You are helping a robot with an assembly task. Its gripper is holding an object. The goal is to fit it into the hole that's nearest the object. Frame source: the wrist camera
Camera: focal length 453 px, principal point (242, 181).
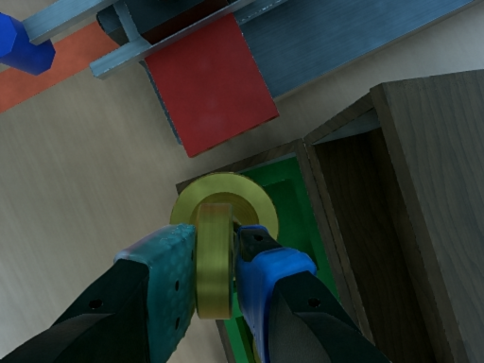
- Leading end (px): (224, 224)
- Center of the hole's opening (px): (259, 236)
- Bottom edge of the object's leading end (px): (225, 277)
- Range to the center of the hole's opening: 20.7 cm
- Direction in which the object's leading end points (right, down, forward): [0.00, -0.05, 1.00]
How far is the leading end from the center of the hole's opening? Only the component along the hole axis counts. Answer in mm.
Hard to tell when looking along the axis: about 26 to 47 mm. A side view would settle it.
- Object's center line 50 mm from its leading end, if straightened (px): (189, 244)
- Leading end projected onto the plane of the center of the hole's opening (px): (239, 216)
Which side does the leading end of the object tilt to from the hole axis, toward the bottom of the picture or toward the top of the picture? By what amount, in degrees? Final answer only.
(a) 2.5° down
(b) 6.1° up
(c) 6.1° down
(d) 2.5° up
d
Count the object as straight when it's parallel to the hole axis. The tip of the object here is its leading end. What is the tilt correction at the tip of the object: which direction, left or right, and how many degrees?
Right, 8.8°
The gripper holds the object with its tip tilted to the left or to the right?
The tip is tilted to the left.
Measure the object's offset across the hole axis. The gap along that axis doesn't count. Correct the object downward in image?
Yes
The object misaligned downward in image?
No
